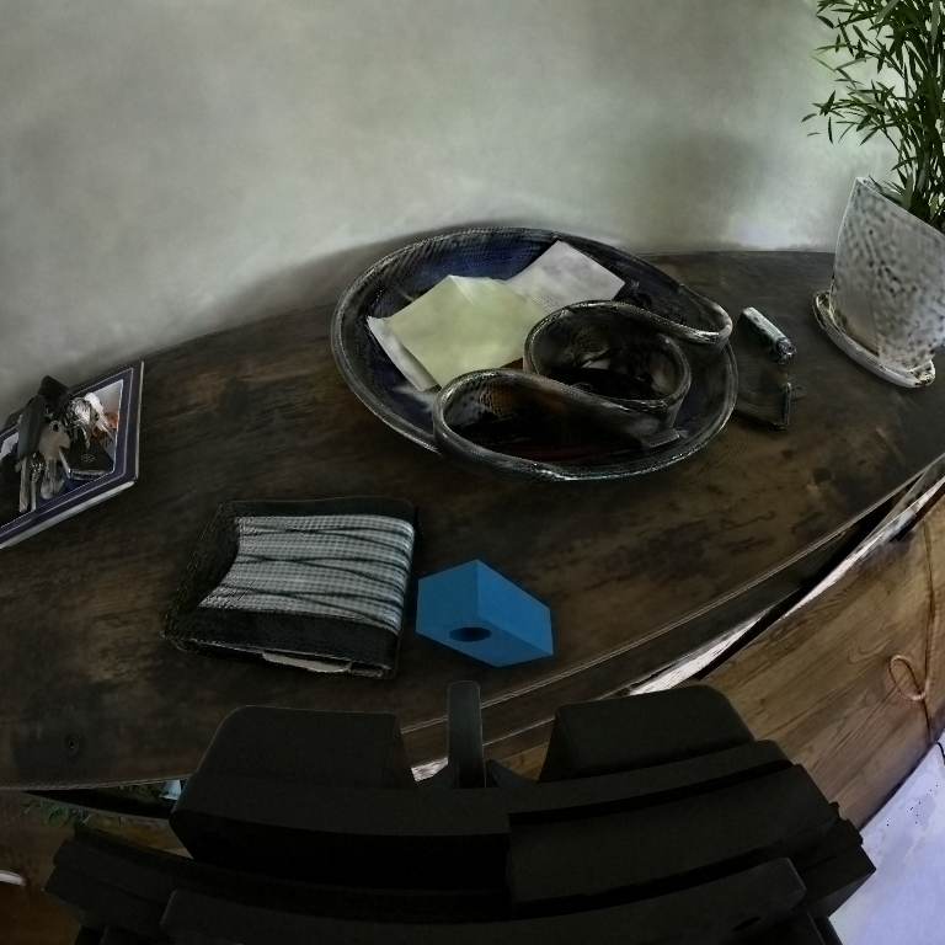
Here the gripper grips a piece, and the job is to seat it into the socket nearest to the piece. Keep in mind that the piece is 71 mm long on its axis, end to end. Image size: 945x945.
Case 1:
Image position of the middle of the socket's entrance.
[469, 634]
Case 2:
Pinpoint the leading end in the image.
[463, 683]
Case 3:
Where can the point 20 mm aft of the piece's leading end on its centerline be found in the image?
[465, 737]
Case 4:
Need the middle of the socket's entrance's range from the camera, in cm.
18.2 cm
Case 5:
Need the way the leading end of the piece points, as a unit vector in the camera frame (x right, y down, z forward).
[-0.04, -0.71, 0.70]
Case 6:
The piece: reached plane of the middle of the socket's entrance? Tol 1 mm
no
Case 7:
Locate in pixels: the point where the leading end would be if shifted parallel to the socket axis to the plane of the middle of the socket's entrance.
[463, 635]
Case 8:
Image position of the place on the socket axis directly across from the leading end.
[470, 683]
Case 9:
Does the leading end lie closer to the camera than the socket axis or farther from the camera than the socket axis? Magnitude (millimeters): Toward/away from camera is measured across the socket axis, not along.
0.6 mm farther
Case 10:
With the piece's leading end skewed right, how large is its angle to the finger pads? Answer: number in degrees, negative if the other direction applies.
+1
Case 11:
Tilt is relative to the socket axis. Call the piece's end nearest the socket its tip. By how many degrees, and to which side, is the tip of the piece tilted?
2° to the left
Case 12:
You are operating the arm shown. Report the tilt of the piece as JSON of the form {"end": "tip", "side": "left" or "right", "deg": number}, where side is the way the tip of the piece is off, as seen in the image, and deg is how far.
{"end": "tip", "side": "left", "deg": 2}
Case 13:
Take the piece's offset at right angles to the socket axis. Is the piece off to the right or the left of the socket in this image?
The left
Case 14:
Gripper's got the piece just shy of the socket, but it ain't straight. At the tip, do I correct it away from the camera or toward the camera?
Toward
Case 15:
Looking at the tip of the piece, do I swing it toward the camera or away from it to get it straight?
Toward
